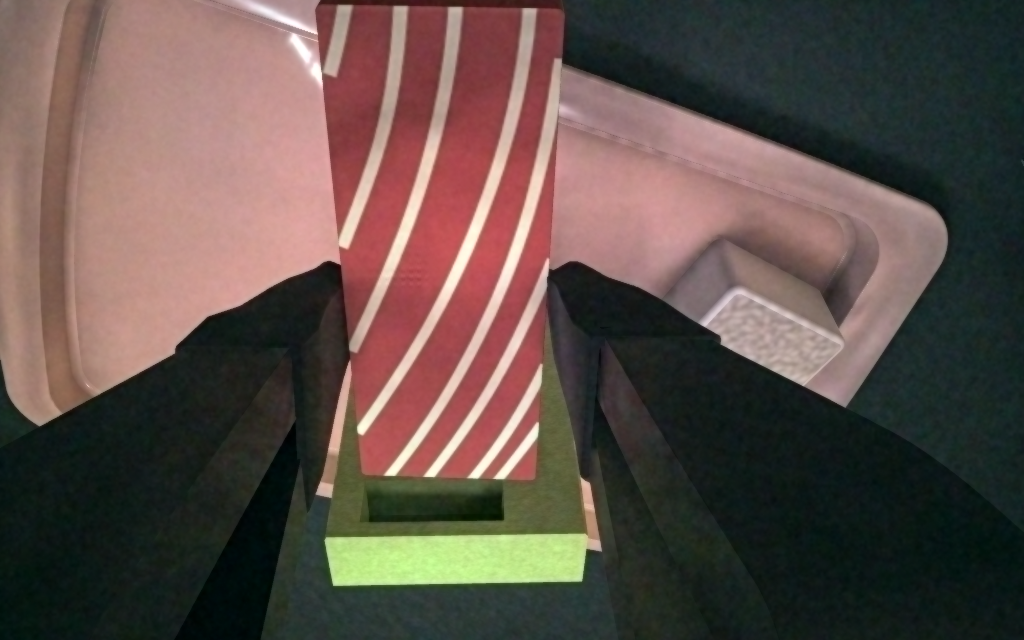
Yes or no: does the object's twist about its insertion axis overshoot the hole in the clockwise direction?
Yes
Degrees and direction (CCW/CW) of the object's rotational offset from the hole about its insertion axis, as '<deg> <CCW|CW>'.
1.6 CW
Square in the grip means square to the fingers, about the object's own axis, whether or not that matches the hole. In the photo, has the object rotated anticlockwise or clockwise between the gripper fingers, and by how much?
It has rotated 2.1° clockwise between the fingers.
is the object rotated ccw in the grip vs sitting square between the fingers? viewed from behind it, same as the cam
no
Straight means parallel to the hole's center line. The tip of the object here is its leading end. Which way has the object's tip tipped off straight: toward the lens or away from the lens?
Toward the lens, by 3.3°.
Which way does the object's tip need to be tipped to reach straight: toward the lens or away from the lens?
Away from the lens, by 3.3°.
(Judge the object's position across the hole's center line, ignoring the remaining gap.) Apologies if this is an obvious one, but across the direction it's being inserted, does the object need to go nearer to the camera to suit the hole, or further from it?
further
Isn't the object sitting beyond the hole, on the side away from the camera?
No
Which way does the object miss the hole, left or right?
right
